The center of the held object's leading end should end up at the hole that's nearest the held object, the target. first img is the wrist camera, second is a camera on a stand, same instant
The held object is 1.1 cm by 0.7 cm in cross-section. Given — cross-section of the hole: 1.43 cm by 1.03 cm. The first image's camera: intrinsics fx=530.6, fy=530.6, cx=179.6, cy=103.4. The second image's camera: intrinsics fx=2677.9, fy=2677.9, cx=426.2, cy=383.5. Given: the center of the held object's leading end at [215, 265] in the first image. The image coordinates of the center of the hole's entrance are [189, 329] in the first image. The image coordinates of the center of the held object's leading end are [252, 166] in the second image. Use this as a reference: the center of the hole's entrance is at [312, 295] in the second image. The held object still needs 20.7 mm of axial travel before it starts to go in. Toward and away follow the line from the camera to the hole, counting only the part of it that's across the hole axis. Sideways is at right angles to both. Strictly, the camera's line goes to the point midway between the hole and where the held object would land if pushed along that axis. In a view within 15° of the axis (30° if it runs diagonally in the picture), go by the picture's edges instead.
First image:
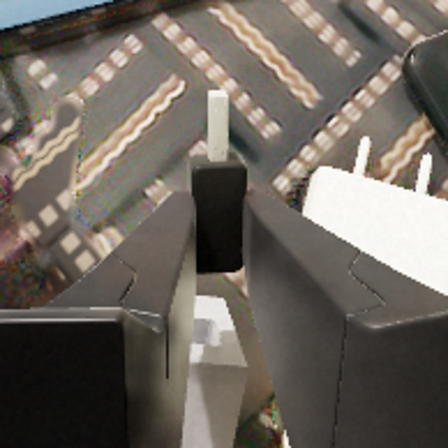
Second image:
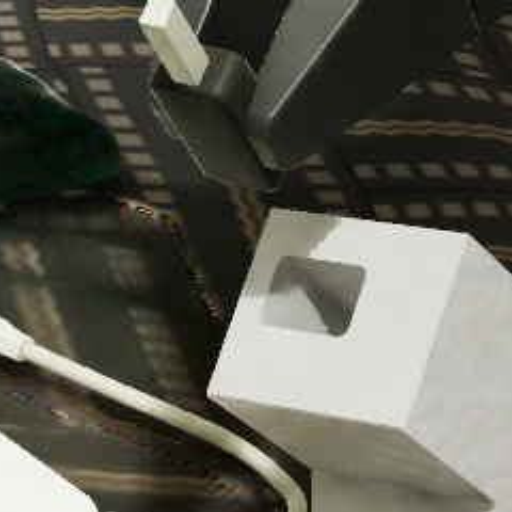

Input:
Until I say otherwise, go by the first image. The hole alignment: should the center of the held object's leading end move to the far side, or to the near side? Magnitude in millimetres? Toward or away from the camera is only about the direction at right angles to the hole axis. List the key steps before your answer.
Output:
The first image: leading end at [215, 265], hole at [189, 329]
The second image: leading end at [252, 166], hole at [312, 295]
Let g be the gap along the axis, d the offset away from the first image's camera, and s the offset to the right in the first image
s ≈ 3.1 mm
In the first image it looks 13.1 mm out along the axis: 0.85 g + 0.52 d - 0.01 s = 13.1
In the second image it looks -8.0 mm across the axis (down is positive): 0.98 d + 0.2 s = -8.0
Solving: g = 20.8 mm, d = -8.8 mm
Answer: Far side, 8.8 mm
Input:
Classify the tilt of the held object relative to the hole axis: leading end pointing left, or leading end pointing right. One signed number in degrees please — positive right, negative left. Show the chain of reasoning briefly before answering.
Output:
Leading end at [215, 265]
30 mm back along its center line: [218, 128]
If it were straight, that would be at [242, 125]
The difference has a component of 23.1 px left
At about 5.15 px/mm, that's 23.1 / 5.15 = 4.5 mm
Its rear end leans asin(4.5 / 30) = 9° that way, so its leading end points right
Answer: 9
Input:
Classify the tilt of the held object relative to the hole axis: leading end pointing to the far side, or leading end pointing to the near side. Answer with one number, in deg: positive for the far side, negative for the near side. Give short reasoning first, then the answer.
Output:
If it were straight, the held object would be seen about 65° from end-on
It's seen about 57° from end-on
Its rear end leans 65 - 57 = 8° to the near side, so its leading end points to the far side
Answer: 8
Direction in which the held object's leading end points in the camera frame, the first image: [0.00, 0.96, 0.28]
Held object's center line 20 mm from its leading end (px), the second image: [203, 83]
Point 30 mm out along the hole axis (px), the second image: [198, 202]
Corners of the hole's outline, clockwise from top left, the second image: [280, 254], [369, 266], [345, 338], [256, 324]
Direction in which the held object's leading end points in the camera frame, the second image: [0.24, 0.43, 0.87]
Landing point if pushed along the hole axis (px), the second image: [328, 231]
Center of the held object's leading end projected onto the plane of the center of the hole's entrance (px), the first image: [198, 355]
